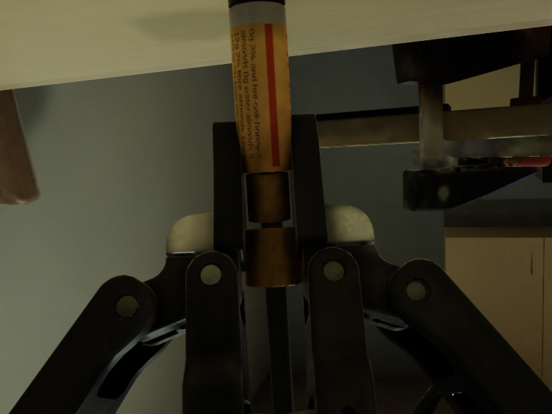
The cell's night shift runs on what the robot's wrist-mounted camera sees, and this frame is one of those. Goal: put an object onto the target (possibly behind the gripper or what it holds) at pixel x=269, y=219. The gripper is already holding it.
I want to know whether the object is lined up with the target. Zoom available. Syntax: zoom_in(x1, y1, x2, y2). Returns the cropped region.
zoom_in(220, 210, 320, 310)
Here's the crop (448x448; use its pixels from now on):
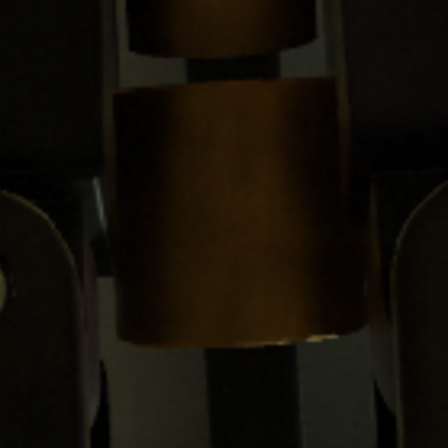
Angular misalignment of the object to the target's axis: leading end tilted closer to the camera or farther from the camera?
Farther
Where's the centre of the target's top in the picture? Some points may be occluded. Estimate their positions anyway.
[222, 42]
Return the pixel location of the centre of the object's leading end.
[227, 83]
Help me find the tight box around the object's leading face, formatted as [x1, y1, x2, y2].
[102, 75, 352, 91]
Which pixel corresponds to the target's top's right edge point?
[317, 36]
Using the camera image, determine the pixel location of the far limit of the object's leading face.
[227, 85]
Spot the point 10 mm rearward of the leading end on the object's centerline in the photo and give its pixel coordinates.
[237, 247]
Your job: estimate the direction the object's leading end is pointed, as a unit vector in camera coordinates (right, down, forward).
[-0.06, -1.00, 0.06]
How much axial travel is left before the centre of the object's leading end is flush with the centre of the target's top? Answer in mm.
2.5 mm
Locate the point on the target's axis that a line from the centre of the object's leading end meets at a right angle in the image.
[225, 83]
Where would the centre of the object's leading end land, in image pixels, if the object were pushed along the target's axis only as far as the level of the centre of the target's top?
[225, 42]
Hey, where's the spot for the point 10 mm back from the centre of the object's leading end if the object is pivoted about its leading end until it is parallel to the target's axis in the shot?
[237, 242]
